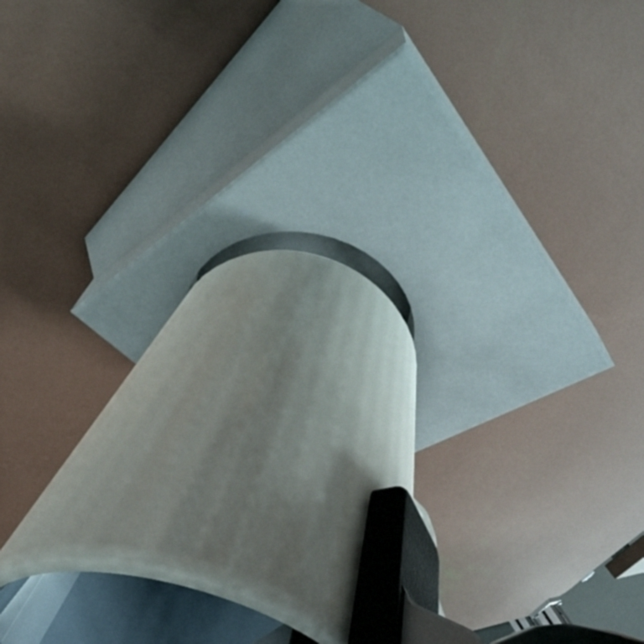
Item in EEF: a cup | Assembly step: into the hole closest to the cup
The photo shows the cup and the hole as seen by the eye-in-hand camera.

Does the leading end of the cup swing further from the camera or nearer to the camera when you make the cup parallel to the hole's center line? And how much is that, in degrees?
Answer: 2 degrees nearer

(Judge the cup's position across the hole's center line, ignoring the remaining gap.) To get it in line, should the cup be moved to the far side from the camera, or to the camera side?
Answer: To the far side from the camera, 1.0 mm.

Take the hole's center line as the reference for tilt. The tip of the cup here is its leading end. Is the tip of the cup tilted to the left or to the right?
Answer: The tip is tilted to the right.

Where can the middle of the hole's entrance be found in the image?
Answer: (297, 334)

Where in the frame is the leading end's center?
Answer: (295, 353)

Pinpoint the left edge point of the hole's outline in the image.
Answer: (182, 315)

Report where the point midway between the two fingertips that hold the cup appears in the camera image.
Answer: (382, 527)

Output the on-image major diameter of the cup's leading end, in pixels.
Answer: 235

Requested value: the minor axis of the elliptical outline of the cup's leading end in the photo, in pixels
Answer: 182

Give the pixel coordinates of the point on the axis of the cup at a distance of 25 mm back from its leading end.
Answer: (278, 404)

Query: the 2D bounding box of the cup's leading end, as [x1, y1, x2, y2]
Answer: [183, 247, 413, 436]

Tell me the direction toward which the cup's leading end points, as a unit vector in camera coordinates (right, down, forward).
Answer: [0.17, -0.56, 0.81]

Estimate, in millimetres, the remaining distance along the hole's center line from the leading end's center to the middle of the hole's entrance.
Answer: 11.1 mm
